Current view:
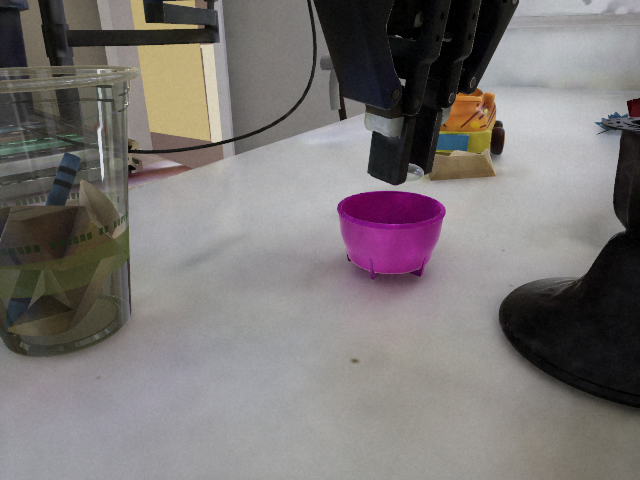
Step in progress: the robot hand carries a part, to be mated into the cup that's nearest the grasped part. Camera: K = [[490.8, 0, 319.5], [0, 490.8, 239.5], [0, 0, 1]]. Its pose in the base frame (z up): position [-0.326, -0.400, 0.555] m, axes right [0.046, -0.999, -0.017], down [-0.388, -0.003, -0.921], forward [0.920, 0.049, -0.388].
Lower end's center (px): (404, 177)
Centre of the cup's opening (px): (390, 206)
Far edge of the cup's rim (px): (391, 191)
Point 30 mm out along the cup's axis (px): (393, 152)
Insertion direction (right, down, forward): [0.02, 0.92, 0.39]
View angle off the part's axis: 74°
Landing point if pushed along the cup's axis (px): (403, 201)
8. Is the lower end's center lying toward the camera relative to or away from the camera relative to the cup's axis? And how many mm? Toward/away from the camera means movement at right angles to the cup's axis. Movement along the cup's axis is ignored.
Away, 8.8 mm
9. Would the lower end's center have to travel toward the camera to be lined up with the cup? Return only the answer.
Yes
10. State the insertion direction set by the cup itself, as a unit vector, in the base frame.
[0.00, 0.00, -1.00]
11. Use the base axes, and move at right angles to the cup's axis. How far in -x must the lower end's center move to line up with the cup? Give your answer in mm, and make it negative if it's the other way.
8.0
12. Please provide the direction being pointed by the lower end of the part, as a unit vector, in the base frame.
[0.01, 0.00, -1.00]
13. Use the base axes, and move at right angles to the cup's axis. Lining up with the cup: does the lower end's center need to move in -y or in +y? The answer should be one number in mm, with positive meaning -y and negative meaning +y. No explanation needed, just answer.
-7.7
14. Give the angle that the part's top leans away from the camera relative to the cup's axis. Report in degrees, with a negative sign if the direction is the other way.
0
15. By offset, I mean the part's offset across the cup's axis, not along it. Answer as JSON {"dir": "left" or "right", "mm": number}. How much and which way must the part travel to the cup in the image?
{"dir": "left", "mm": 6.7}
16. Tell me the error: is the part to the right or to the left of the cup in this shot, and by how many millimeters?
To the right, 6.7 millimeters
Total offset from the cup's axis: 11.1 mm
